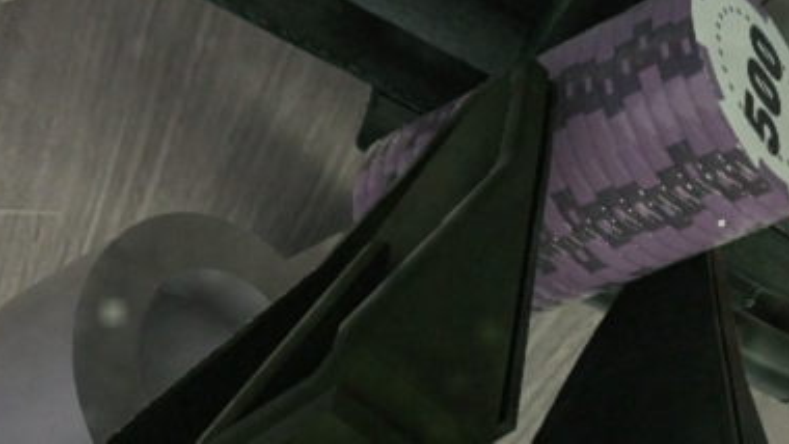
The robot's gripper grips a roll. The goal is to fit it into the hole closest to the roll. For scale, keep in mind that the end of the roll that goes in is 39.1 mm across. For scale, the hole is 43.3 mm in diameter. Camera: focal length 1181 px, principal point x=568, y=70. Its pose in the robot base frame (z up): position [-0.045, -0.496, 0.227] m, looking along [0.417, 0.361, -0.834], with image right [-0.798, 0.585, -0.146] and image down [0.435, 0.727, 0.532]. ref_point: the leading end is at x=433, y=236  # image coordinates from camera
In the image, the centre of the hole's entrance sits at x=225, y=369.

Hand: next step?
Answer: Swing the roll's back end 3 degrees farther from the camera, pivoting on its leading end. Move the roll 5.0 mm down in the image and 7.7 mm farther from the camera. Then push it straight in.
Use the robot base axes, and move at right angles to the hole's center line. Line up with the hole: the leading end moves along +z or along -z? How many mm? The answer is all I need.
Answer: 4.3 mm -z
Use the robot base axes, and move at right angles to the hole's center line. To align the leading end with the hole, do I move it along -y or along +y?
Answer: +y
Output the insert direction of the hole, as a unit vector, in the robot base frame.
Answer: [1.00, 0.00, 0.00]
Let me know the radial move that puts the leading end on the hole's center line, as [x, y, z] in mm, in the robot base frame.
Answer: [0.0, 8.1, -4.3]
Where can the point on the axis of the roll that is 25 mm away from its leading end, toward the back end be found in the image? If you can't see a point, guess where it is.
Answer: x=545, y=185
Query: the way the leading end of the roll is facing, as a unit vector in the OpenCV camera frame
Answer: [-0.79, 0.41, 0.46]
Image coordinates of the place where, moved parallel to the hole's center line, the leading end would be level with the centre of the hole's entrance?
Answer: x=188, y=359
